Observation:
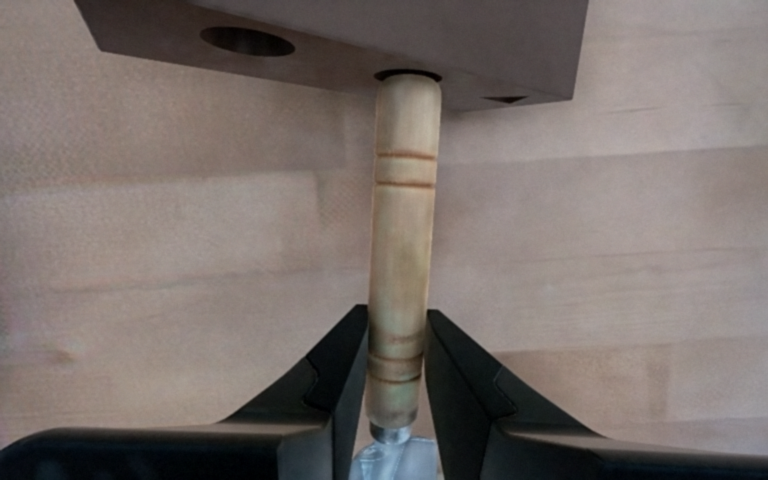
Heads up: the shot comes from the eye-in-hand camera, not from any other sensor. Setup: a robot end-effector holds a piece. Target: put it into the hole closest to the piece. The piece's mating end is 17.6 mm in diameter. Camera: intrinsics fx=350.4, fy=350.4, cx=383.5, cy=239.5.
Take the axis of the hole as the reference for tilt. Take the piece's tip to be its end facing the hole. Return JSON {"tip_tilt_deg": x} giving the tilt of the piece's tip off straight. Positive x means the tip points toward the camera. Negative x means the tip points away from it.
{"tip_tilt_deg": -4.6}

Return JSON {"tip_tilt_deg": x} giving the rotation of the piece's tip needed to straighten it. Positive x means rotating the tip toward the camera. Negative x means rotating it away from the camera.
{"tip_tilt_deg": 4.6}

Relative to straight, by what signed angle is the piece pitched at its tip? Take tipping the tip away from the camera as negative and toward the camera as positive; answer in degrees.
-4.6°
